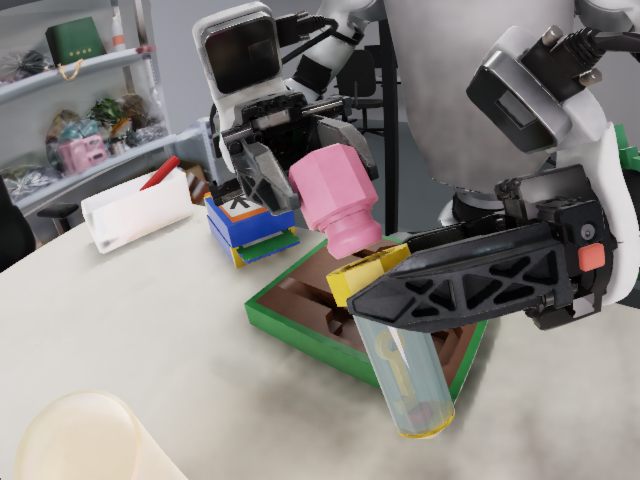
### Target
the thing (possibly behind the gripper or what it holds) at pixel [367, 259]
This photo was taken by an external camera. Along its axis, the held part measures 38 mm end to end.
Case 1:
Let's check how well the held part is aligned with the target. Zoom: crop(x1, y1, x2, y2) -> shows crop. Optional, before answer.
crop(280, 90, 500, 310)
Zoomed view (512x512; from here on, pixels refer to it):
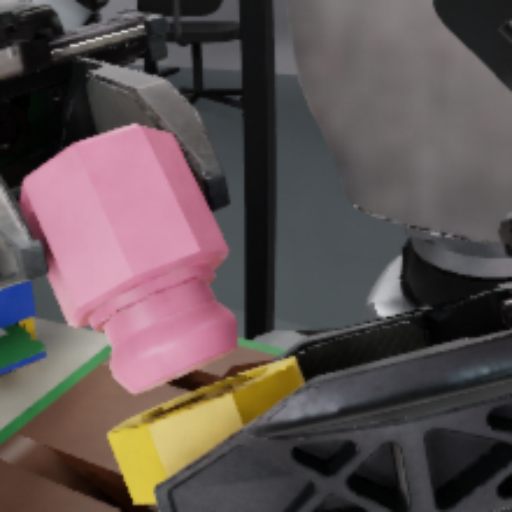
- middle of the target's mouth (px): (203, 393)
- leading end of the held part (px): (185, 371)
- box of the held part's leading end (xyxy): [129, 346, 241, 396]
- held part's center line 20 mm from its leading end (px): (135, 260)
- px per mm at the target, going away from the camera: 0.4
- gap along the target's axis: 5.5 mm
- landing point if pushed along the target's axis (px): (197, 403)
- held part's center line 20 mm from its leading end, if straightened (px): (139, 256)
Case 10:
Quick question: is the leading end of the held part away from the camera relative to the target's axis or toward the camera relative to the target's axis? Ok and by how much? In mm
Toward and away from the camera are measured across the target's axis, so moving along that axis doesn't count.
Can't tell exactly from this view: probably between 24.0 mm toward and 0.0 mm. A closer look or another angle would help.
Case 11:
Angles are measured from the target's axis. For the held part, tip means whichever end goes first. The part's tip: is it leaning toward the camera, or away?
toward
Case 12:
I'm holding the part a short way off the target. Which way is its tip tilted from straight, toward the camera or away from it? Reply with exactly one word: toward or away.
toward
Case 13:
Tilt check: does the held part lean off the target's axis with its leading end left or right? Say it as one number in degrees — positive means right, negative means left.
+3
